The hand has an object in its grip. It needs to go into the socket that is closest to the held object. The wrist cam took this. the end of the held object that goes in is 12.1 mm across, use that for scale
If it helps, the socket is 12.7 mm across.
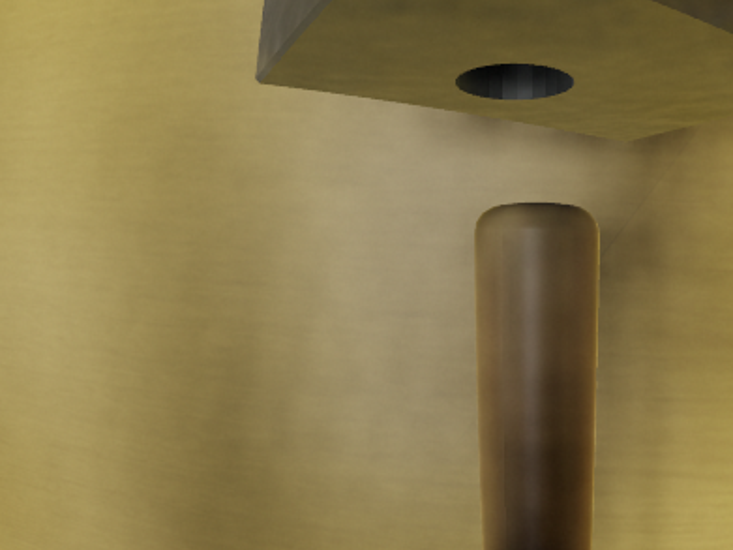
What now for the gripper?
Shift the object 2 mm to the left and 4 mm further from the camera. Then slide it straight in.

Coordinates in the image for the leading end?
(536, 207)

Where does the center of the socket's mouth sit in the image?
(514, 83)

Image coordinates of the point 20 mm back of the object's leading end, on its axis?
(536, 412)

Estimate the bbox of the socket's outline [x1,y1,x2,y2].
[455, 63, 574, 99]

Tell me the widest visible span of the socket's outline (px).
119

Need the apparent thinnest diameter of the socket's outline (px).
36

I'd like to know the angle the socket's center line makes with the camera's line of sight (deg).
72.1

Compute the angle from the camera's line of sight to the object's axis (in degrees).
82.5

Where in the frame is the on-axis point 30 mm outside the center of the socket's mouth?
(515, 366)

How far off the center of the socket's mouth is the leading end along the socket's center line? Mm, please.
14 mm

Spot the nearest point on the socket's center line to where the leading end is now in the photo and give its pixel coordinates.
(514, 212)

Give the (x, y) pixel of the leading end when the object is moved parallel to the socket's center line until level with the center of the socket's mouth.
(536, 70)

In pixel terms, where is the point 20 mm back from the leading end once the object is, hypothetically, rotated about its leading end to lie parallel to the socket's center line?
(538, 411)

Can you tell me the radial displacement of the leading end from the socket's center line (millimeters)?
5
